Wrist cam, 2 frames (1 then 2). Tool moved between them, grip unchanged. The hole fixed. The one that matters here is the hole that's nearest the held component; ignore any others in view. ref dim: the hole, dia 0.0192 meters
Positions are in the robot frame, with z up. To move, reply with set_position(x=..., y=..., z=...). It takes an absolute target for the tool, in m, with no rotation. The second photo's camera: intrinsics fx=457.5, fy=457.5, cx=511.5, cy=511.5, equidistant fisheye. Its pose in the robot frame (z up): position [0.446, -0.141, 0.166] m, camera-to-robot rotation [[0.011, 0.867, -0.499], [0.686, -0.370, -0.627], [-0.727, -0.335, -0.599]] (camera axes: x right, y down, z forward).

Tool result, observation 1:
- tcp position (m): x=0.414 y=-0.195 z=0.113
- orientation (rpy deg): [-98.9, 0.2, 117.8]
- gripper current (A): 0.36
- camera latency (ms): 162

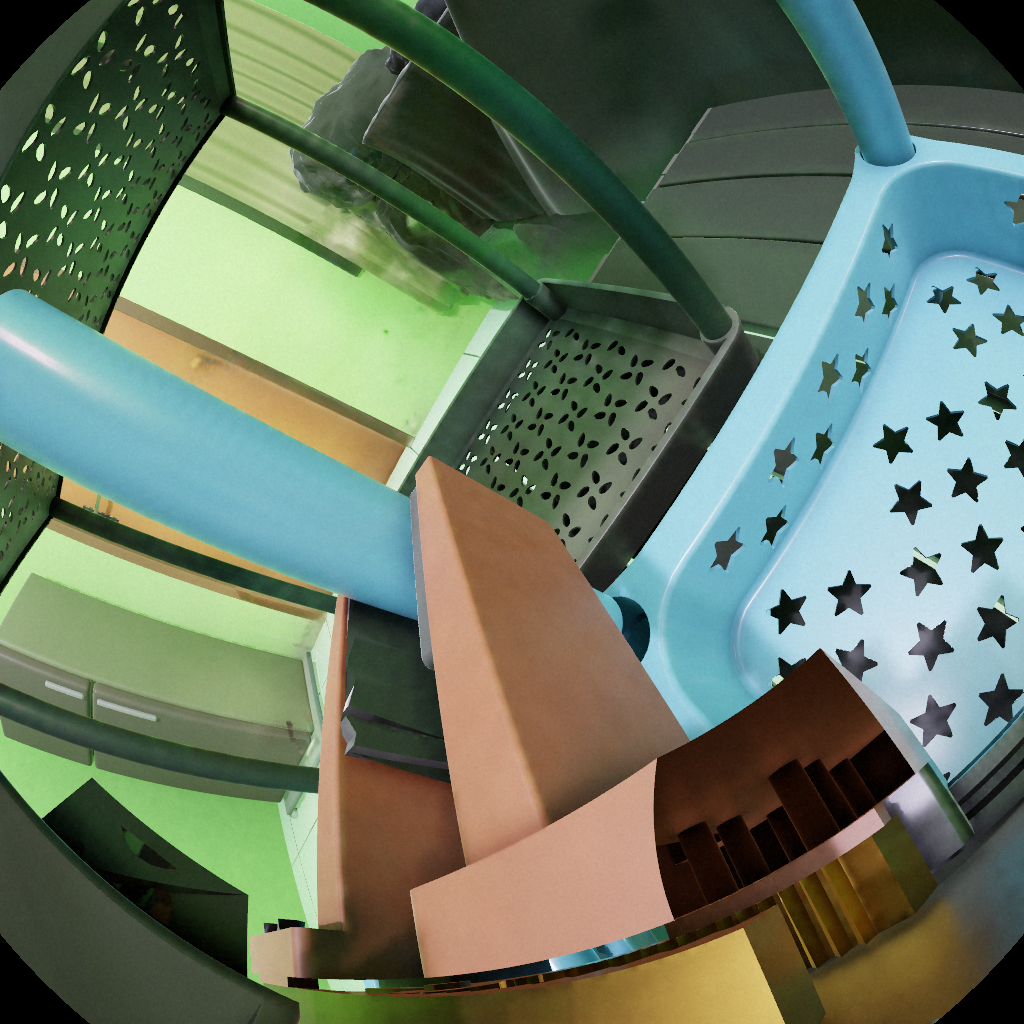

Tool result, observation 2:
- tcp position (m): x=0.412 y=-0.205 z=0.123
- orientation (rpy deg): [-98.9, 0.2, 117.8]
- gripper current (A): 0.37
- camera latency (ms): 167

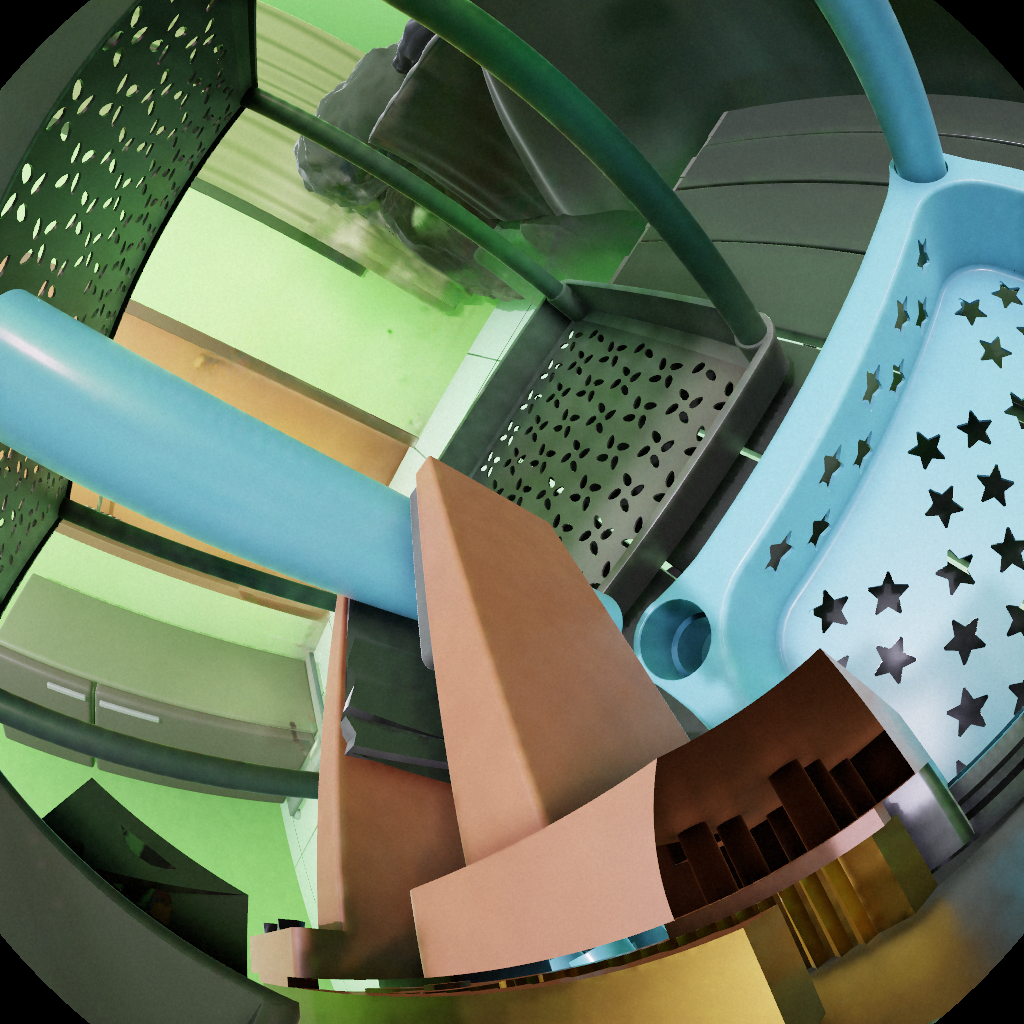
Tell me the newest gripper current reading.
0.37 A
